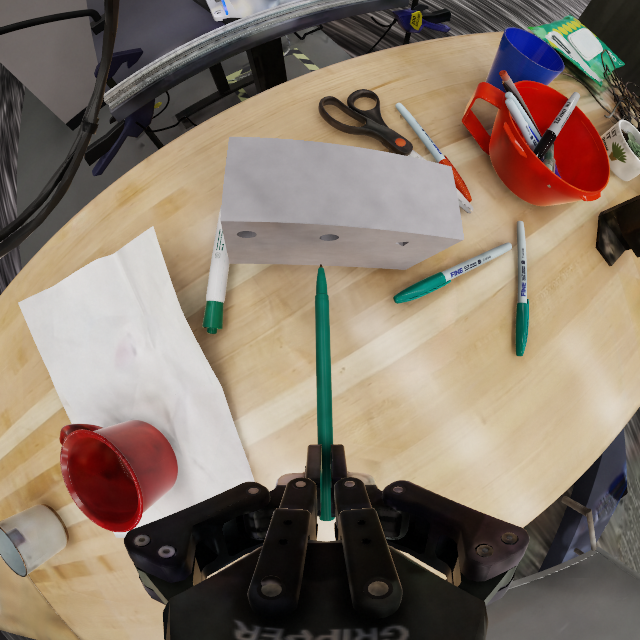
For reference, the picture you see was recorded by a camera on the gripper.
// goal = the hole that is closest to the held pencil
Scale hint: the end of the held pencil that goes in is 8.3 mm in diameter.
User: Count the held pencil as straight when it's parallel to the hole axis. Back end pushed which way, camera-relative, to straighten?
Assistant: Away from the camera.
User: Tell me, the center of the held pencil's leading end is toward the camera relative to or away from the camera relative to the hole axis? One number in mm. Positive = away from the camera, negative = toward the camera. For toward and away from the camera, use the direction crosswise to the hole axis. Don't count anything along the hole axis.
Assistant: -0.7
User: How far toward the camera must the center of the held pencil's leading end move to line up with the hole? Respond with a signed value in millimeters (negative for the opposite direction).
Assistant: -0.7
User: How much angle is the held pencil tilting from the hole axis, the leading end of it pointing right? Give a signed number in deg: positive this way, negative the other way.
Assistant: 0
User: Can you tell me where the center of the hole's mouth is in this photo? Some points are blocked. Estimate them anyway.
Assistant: (329, 237)
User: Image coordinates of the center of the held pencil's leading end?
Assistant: (320, 264)
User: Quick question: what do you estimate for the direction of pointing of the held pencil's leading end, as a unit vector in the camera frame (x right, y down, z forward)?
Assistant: [-0.02, -0.95, 0.32]
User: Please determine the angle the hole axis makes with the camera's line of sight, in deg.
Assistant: 70°
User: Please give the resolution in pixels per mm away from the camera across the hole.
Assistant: 0.5
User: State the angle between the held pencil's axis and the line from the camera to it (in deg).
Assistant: 61°
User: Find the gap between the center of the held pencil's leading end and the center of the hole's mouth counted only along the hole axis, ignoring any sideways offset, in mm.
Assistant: 17.4 mm
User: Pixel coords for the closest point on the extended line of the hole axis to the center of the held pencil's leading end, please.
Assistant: (330, 264)
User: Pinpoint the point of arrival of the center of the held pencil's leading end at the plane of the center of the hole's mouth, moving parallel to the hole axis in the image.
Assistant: (320, 237)
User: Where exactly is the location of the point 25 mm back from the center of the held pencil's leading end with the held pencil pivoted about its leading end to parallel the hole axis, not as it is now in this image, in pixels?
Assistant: (321, 304)
